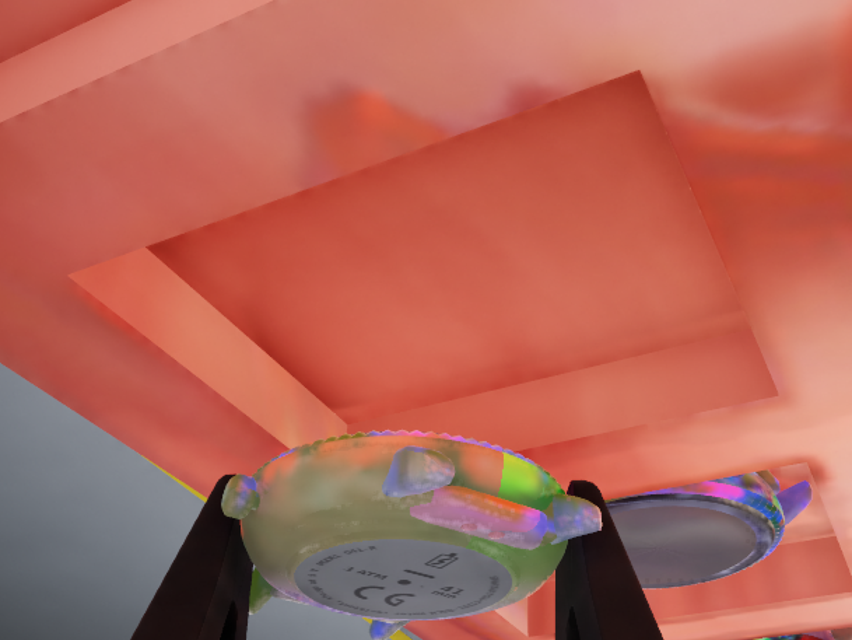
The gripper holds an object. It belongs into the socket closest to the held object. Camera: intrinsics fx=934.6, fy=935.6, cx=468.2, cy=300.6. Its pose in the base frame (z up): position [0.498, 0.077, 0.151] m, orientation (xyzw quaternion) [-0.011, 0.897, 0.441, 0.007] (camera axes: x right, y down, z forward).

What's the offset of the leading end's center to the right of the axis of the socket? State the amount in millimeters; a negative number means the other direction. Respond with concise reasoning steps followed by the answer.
Leading end at [407, 501], socket at [448, 338]
Gap along the axis ≈ 11.2 mm
Pushed straight in, it lands at [412, 428]
Its miss has a component of 31.3 px to the left
Scale that way ≈ 7.63 px/mm
Offset = 31.3 / 7.63 = 4.1 mm
=> -4.1
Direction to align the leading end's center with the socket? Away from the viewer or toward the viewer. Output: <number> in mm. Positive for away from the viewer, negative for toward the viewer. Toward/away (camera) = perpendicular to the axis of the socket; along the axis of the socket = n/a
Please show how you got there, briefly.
Leading end at [407, 501], socket at [448, 338]
Gap along the axis ≈ 11.2 mm
Pushed straight in, it lands at [412, 428]
Its miss has a component of 90.5 px away from the viewer
Scale that way ≈ 4.1 px/mm
Offset = 90.5 / 4.1 = 22.1 mm
=> -22.1
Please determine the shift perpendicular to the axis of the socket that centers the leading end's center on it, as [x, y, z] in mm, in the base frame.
[-5.2, -21.9, 0.0]
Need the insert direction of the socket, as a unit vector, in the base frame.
[0.00, 0.00, -1.00]
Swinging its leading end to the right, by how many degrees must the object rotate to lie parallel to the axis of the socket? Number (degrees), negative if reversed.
1
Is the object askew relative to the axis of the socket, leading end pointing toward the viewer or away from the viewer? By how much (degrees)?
0 degrees
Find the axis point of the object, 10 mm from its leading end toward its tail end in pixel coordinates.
[404, 574]
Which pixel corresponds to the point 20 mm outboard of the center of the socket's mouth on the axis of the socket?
[442, 489]
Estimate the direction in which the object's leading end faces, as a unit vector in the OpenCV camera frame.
[0.00, -0.80, 0.61]
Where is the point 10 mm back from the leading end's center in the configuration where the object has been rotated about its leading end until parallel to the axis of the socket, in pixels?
[402, 574]
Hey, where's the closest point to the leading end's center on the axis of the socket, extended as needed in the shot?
[445, 418]
